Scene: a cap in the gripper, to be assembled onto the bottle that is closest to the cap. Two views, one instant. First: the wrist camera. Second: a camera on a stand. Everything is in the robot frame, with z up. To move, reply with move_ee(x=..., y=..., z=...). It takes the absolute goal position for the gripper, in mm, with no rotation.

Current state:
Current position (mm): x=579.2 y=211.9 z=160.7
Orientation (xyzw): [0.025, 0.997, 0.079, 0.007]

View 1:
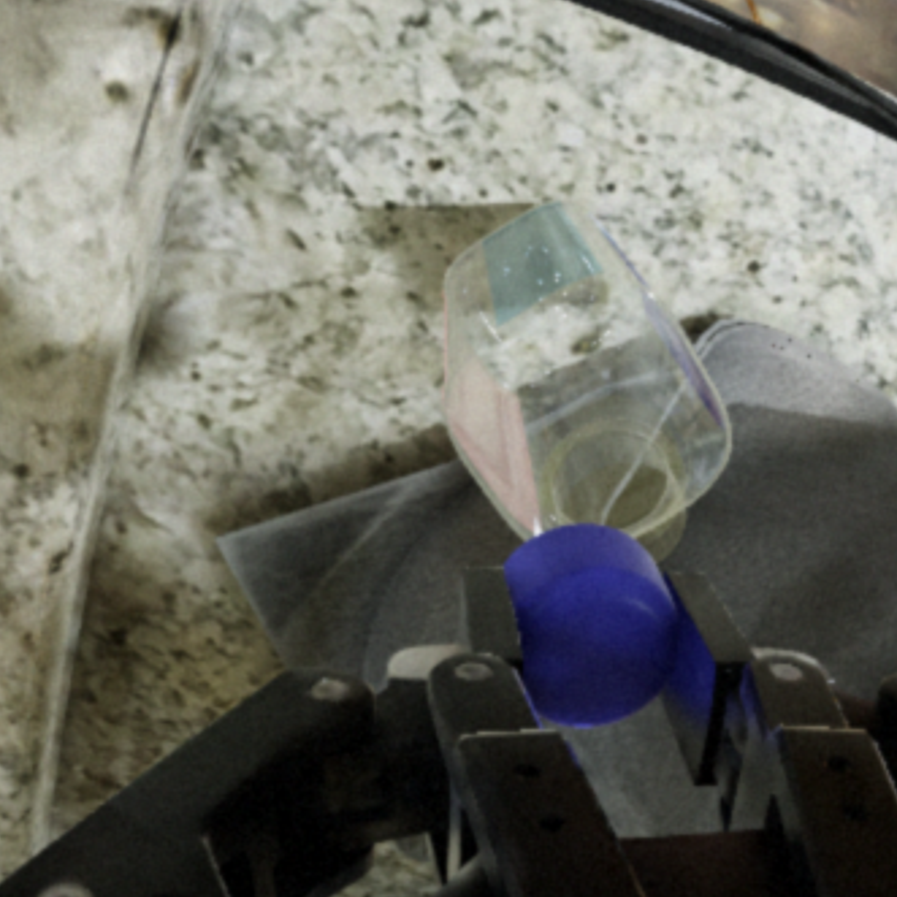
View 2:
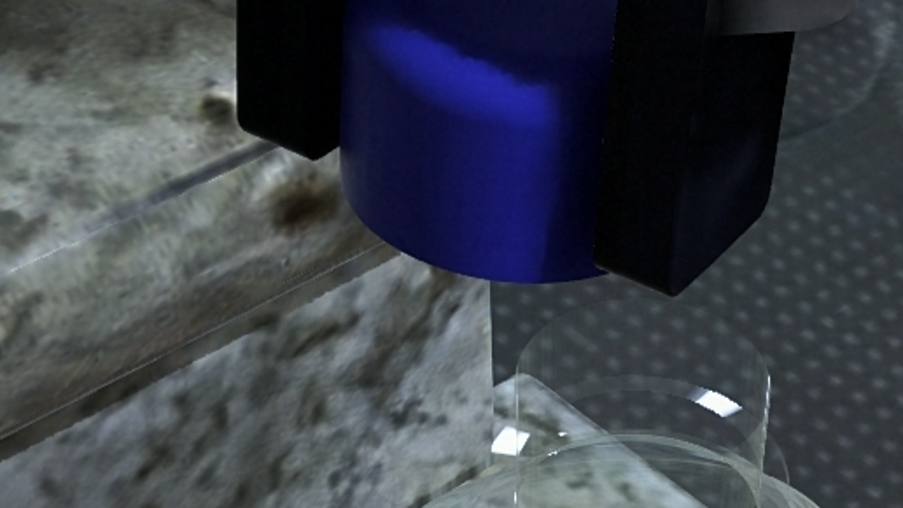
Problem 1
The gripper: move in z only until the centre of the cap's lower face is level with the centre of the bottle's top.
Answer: move_ee(x=579.2, y=211.9, z=138.0)
